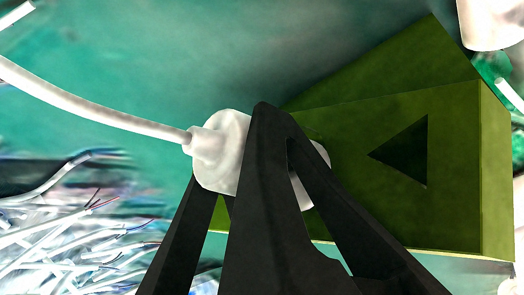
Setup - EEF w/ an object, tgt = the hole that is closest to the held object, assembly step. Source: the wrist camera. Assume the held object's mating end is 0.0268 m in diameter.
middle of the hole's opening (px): (296, 160)
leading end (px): (302, 175)
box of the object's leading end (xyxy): [277, 140, 331, 211]
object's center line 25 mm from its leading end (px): (252, 159)
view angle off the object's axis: 44°
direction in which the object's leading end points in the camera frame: [0.73, 0.26, 0.63]
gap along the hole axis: 2.1 mm
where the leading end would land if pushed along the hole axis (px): (306, 176)
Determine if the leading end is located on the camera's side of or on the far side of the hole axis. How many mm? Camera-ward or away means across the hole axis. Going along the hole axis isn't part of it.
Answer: 7.2 mm to the camera's side
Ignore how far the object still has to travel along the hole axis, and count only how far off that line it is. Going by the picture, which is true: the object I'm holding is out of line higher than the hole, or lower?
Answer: lower
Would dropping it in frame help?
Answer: No
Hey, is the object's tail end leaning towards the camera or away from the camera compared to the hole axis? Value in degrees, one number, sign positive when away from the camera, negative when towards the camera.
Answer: 5
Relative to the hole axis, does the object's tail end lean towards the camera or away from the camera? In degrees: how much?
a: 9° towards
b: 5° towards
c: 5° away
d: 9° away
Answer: c
